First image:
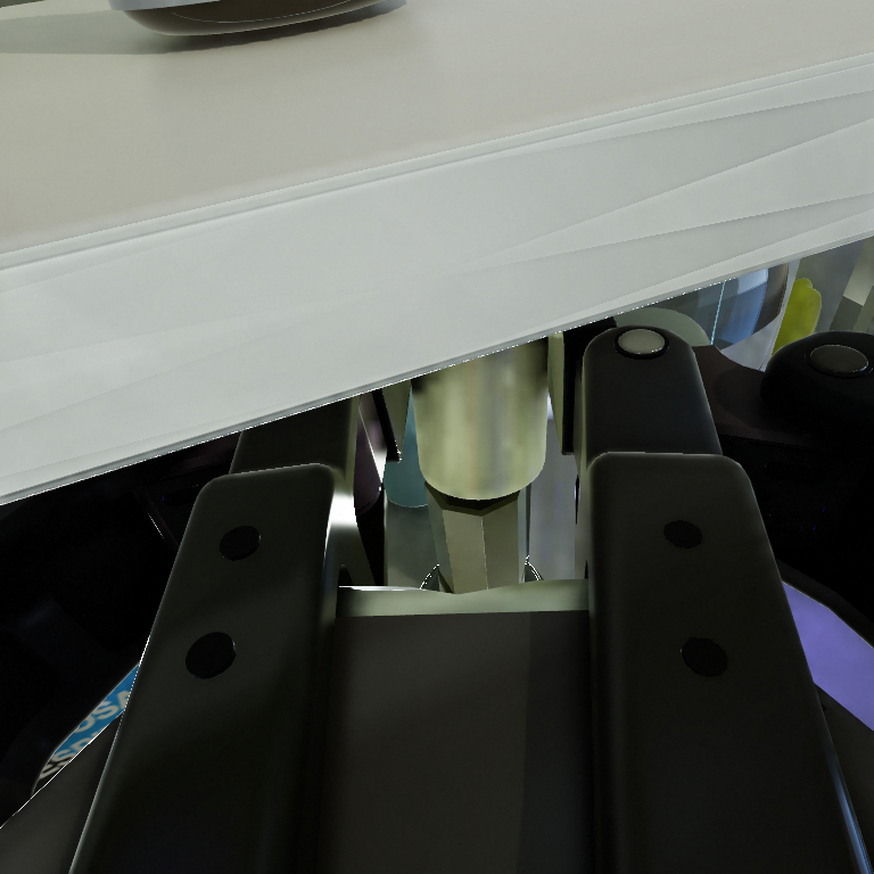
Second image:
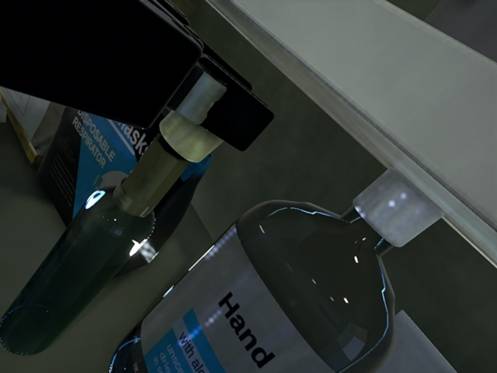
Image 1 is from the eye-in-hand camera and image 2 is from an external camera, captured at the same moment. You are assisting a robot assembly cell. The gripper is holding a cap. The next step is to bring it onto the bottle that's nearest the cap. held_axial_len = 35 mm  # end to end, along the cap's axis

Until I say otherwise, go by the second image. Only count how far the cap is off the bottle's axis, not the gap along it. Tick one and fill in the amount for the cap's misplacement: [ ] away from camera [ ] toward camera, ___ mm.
Toward camera, 1.5 mm
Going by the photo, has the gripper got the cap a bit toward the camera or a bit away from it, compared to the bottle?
A bit toward the camera, 1.5 mm.
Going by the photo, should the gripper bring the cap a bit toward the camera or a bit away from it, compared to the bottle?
A bit away from the camera, 1.5 mm.
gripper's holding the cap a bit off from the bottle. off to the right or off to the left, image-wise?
to the right
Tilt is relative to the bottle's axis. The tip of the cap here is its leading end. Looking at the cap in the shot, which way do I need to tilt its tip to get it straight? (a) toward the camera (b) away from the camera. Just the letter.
b
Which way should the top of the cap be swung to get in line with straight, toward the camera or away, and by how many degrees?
Toward the camera, 3°
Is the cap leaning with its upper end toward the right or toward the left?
Its upper end is leaning toward the right.
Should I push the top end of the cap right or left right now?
Left
